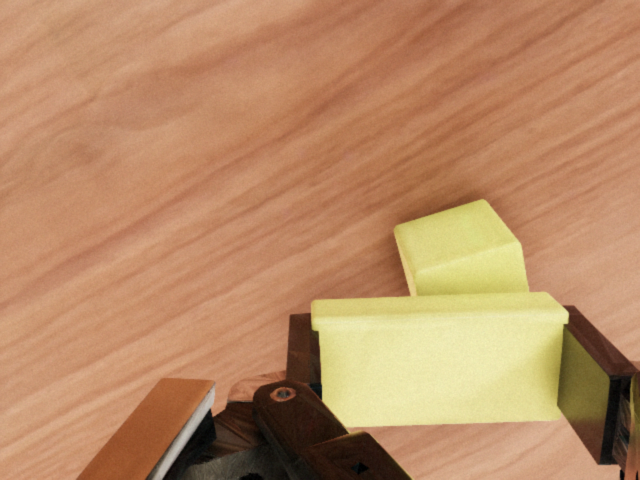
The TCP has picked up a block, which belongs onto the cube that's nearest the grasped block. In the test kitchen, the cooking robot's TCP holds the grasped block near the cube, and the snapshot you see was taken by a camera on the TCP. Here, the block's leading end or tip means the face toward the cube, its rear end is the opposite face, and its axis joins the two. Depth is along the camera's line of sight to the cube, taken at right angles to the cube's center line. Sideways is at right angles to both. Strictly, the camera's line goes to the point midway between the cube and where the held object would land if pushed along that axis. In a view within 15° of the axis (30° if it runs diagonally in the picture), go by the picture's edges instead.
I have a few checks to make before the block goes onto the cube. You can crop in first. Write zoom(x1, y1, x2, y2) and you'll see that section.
zoom(250, 100, 630, 480)
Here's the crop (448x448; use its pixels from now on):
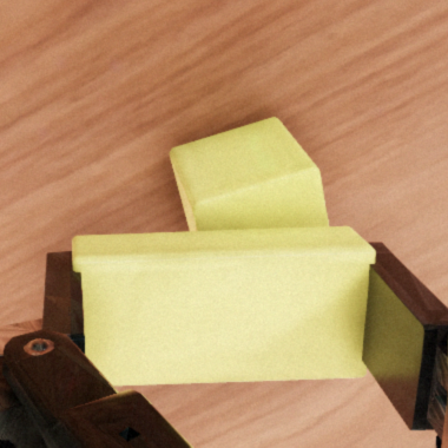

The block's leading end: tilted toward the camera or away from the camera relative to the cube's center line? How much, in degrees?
away, 11 degrees

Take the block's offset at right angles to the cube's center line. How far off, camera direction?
2.0 mm too far from the camera.

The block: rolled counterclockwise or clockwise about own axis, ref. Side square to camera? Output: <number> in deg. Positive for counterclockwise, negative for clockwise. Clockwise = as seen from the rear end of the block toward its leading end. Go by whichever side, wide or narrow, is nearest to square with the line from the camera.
-22

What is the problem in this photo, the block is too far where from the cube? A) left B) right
A

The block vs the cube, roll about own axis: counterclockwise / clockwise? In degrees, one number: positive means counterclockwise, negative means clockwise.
-16

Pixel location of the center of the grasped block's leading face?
[210, 290]

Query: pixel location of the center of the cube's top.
[267, 240]

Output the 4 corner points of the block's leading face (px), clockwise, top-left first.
[71, 233], [350, 224], [343, 345], [75, 354]

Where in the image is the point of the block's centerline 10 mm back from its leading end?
[219, 310]

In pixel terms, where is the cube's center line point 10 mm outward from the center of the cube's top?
[280, 264]

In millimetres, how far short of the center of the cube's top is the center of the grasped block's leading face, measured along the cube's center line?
6.5 mm

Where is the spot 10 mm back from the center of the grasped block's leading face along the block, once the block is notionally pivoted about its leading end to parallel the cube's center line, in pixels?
[220, 318]

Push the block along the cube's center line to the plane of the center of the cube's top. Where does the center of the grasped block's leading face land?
[204, 274]
